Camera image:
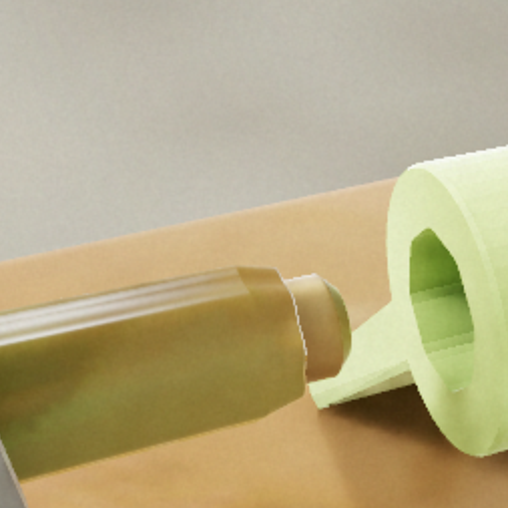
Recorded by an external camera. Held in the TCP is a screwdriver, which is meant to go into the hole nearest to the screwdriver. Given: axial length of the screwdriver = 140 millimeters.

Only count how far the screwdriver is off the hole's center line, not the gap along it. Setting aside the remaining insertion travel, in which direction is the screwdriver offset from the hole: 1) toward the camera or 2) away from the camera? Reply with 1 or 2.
1

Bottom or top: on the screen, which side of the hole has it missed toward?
top
